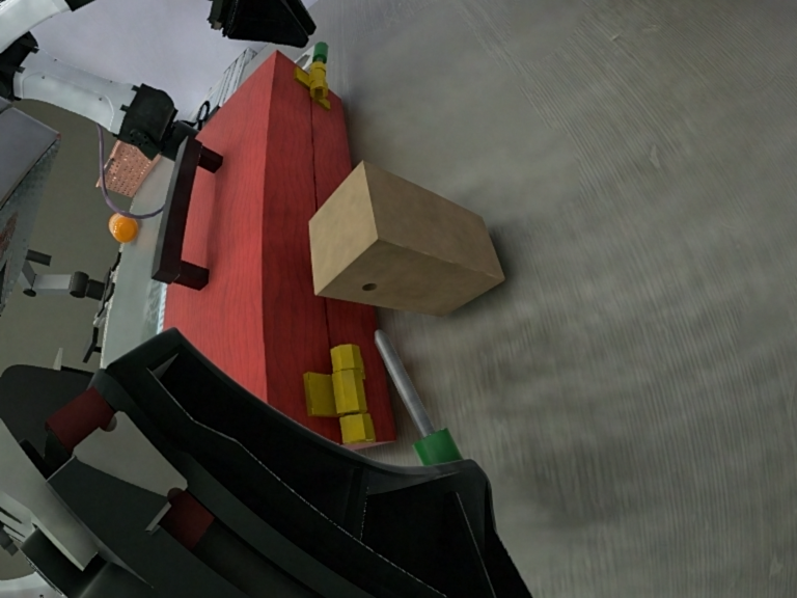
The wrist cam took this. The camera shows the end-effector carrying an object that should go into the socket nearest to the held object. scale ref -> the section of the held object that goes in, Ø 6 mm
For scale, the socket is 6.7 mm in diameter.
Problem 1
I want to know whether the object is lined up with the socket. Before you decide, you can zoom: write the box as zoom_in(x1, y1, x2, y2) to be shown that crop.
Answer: zoom_in(320, 240, 470, 390)
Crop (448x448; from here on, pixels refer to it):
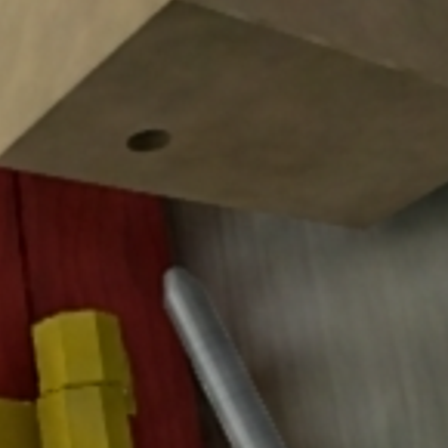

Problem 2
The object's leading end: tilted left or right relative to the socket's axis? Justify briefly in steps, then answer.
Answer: Leading end at [172, 271]
20 mm back along its center line: [233, 396]
If it were straight, that would be at [197, 408]
The difference has a component of 37.0 px right
At about 7.47 px/mm, that's 37.0 / 7.47 = 5.0 mm
Its tail end leans asin(5.0 / 20) = 14° that way, so its leading end points left
Answer: left

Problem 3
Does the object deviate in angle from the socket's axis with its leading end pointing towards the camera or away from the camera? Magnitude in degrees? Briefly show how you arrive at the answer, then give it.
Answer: If it were straight, the object would be seen about 69° from end-on
It's seen about 68° from end-on
Its tail end leans 69 - 68 = 1° towards the camera, so its leading end points away from the camera
Answer: 1 degree away

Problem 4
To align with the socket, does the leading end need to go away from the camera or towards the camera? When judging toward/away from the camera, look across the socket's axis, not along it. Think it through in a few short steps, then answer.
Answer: Leading end at [172, 271], socket at [148, 140]
Gap along the axis ≈ 18.7 mm
Pushed straight in, it lands at [152, 154]
Its miss has a component of 13.8 px away from the camera
Scale that way ≈ 3.17 px/mm
Offset = 13.8 / 3.17 = 4.4 mm
Answer: towards
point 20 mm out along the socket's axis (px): [171, 269]
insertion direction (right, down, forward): [-0.19, -0.89, 0.42]
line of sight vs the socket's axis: 62 degrees
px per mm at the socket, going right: 7.0
